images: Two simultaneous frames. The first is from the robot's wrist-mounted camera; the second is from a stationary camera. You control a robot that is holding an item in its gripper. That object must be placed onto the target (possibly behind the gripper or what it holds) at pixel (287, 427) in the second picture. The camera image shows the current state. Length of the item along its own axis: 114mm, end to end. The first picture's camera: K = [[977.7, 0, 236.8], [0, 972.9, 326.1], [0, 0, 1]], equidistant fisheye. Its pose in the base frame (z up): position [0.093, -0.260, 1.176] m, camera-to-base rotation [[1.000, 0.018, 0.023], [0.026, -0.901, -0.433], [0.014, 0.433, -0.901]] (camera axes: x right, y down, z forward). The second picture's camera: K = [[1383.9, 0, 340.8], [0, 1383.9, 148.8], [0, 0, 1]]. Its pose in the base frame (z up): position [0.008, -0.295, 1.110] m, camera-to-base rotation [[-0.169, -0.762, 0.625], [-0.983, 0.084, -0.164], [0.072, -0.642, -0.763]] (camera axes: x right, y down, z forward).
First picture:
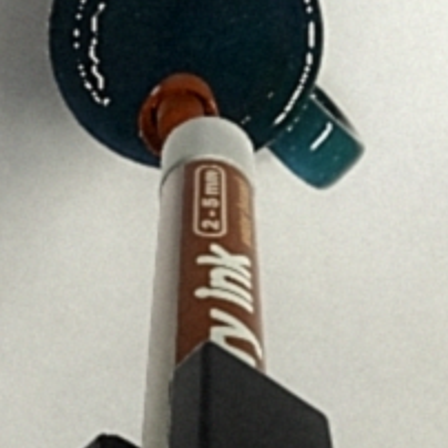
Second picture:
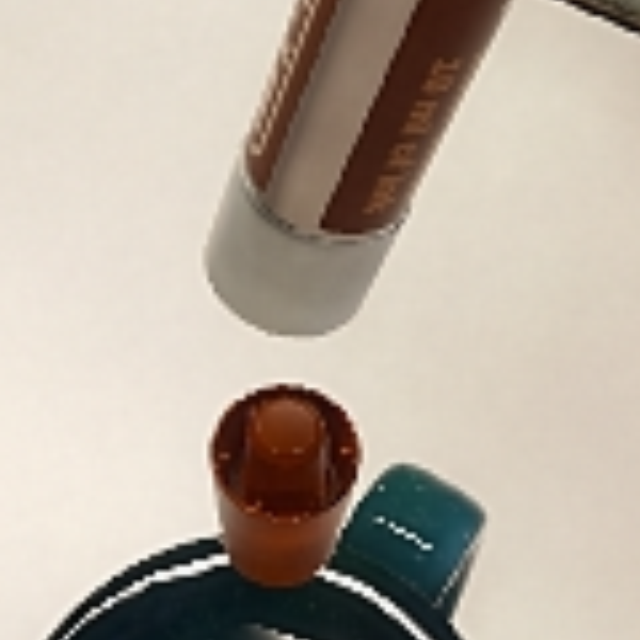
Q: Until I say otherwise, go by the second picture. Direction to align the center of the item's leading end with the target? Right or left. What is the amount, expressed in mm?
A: Right, 1.6 mm
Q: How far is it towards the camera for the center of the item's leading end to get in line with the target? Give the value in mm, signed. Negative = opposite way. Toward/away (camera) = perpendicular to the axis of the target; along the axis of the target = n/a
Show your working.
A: The second picture: leading end at (285, 269), target at (287, 427)
The first picture: leading end at (207, 156), target at (178, 129)
Let g be the gap along the axis, d the offset away from the second picture's camera, and s the offset to the right in the second picture
s ≈ -1.6 mm
In the second picture it looks 16.4 mm out along the axis: 0.48 g + 0.88 d + 0.01 s = 16.4
In the first picture it looks 6.7 mm across the axis (right is positive): 1.0 d - 0.05 s = 6.7
Solving: g = 22.1 mm, d = 6.6 mm
Answer: 6.6
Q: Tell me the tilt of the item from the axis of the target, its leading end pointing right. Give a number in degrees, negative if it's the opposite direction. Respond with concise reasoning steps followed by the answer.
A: Leading end at (285, 269)
30 mm back along its center line: (370, 73)
If it were straight, that would be at (299, 76)
The difference has a component of 70.8 px right
At about 11.06 px/mm, that's 70.8 / 11.06 = 6.4 mm
Its tail end leans asin(6.4 / 30) = 12° that way, so its leading end points left
Answer: -12
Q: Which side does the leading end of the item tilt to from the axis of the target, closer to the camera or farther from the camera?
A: Closer
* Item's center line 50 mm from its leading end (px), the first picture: (206, 309)
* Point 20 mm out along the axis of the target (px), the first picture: (173, 153)
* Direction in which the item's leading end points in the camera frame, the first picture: [-0.02, -0.62, 0.78]
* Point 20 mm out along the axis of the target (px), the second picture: (295, 333)
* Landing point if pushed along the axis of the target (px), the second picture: (277, 376)
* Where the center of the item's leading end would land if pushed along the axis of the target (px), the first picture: (209, 129)
